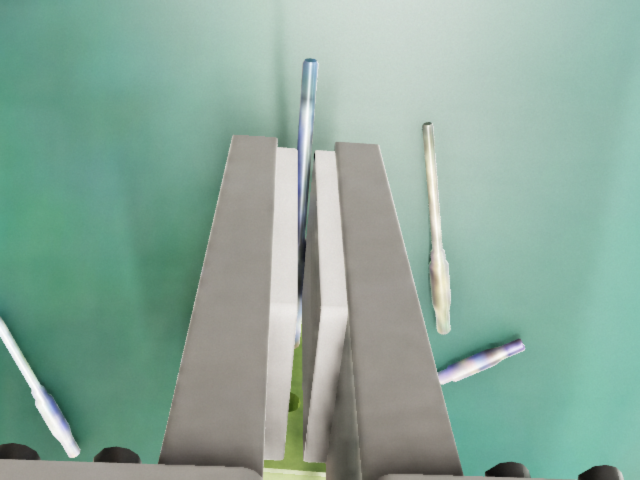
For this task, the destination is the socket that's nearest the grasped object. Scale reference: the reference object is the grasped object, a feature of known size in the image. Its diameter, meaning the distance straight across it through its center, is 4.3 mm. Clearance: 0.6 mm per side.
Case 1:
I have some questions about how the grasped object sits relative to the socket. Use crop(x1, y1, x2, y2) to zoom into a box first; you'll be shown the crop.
crop(210, 190, 470, 450)
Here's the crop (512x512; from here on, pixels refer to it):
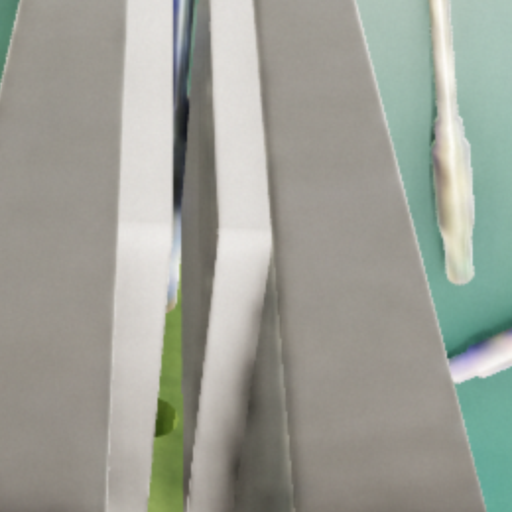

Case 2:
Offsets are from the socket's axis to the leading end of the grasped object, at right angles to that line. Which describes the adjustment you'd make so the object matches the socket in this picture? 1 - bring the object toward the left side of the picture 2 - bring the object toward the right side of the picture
2

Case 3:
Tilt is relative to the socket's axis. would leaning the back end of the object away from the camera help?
yes

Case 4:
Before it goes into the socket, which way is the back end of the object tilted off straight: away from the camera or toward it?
The back end is tilted 3° toward the camera.

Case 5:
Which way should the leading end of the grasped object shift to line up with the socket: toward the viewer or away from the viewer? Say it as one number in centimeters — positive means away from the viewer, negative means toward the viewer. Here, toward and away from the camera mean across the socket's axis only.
-0.18

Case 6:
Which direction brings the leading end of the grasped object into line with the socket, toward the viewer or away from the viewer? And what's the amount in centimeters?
toward, 0.18 cm

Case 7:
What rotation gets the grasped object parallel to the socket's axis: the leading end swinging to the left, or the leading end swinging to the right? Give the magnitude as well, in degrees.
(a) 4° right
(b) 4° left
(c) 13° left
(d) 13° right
b

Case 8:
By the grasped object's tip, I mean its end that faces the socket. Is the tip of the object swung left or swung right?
It's swung right.
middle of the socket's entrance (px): (149, 416)
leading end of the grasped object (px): (158, 305)
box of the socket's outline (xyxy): [119, 396, 178, 437]
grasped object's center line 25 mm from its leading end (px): (175, 63)
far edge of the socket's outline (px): (152, 396)
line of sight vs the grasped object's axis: 50°
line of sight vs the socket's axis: 49°
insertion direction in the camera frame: [-0.15, 0.86, 0.49]
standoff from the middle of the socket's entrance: 1.12 cm
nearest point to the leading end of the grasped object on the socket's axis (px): (165, 319)
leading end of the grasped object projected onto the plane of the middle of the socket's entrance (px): (143, 401)
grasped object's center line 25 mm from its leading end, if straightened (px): (197, 59)
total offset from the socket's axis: 0.20 cm
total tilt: 5°
